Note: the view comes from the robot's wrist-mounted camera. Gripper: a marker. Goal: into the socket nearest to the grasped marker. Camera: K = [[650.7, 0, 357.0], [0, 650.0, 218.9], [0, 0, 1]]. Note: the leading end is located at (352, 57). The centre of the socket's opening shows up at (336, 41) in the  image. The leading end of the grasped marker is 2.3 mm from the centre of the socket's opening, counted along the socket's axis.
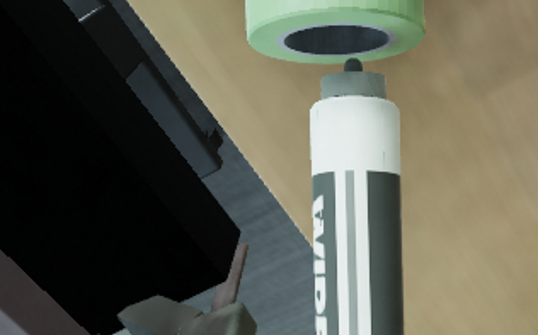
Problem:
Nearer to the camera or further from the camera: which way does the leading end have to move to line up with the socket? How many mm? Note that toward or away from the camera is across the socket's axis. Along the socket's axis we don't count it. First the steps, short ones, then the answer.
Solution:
Leading end at (352, 57), socket at (336, 41)
Gap along the axis ≈ 2.3 mm
Pushed straight in, it lands at (352, 46)
Its miss has a component of 5.8 px further from the camera
Scale that way ≈ 1.47 px/mm
Offset = 5.8 / 1.47 = 3.9 mm
Final answer: nearer, 3.9 mm
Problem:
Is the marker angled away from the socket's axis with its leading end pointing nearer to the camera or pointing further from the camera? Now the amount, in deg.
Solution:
0 deg
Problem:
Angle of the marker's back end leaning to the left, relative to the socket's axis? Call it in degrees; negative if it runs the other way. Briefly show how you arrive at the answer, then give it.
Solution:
Leading end at (352, 57)
50 mm back along its center line: (359, 307)
If it were straight, that would be at (362, 307)
The difference has a component of 3.6 px to the left
At about 5.04 px/mm, that's 3.6 / 5.04 = 0.7 mm
Its back end leans asin(0.7 / 50) = 1° that way, so its leading end points to the right
Final answer: +1
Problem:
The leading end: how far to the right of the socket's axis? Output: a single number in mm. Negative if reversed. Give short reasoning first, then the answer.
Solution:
Leading end at (352, 57), socket at (336, 41)
Gap along the axis ≈ 2.3 mm
Pushed straight in, it lands at (352, 46)
Its miss has a component of 15.6 px to the right
Scale that way ≈ 5.07 px/mm
Offset = 15.6 / 5.07 = 3.1 mm
Final answer: +3.1
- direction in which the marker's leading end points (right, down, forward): [-0.02, -1.00, 0.03]
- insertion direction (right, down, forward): [-0.04, -1.00, 0.02]
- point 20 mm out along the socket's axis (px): (340, 143)
